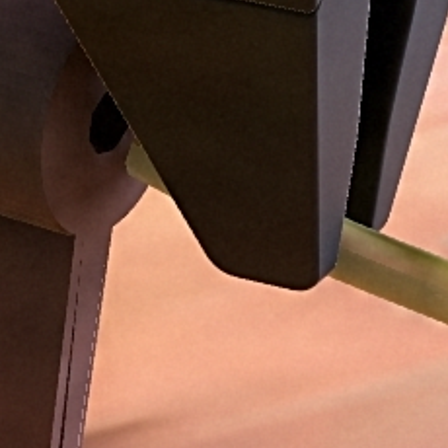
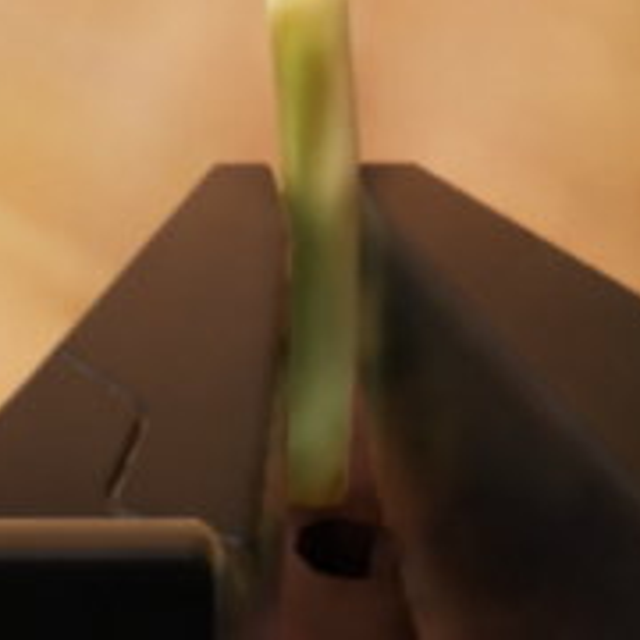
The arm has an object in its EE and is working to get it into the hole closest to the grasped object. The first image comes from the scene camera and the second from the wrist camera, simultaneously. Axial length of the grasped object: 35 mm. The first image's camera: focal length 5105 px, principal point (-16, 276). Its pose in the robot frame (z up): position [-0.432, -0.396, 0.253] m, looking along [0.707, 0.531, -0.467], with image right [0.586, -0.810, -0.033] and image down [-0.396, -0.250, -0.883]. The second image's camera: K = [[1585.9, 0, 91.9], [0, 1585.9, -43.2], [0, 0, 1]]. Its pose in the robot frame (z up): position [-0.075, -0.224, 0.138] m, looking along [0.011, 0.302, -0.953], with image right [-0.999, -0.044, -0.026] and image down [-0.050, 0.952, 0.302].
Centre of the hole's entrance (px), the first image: (110, 119)
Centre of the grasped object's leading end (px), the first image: (140, 148)
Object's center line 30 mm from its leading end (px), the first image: (425, 281)
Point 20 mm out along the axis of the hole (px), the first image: (296, 172)
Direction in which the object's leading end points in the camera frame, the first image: [-0.83, -0.40, 0.38]
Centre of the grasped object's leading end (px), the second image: (308, 492)
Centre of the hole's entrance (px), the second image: (345, 547)
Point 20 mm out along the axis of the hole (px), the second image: (375, 278)
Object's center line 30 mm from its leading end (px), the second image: (308, 54)
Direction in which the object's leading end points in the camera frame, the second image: [0.01, 1.00, 0.09]
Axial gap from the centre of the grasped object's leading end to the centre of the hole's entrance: 1.7 mm
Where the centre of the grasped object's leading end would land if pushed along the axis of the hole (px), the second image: (306, 513)
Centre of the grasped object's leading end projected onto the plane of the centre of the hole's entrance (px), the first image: (125, 143)
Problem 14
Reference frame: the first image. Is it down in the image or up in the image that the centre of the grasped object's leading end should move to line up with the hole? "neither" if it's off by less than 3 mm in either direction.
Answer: neither
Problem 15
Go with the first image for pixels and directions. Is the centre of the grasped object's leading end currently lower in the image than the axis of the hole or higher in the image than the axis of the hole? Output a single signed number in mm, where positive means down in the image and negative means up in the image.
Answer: +1.7
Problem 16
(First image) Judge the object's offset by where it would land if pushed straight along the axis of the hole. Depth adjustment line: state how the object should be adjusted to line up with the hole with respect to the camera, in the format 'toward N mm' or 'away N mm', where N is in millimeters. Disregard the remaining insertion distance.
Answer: toward 3.6 mm
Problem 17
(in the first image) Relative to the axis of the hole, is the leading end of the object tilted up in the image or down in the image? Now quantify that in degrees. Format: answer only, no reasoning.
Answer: Up, 8.5 degrees
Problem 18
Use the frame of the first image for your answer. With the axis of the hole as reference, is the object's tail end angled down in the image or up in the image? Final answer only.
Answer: Down
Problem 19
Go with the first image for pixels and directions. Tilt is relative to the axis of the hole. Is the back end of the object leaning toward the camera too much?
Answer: No
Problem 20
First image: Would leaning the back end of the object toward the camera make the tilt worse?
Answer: No
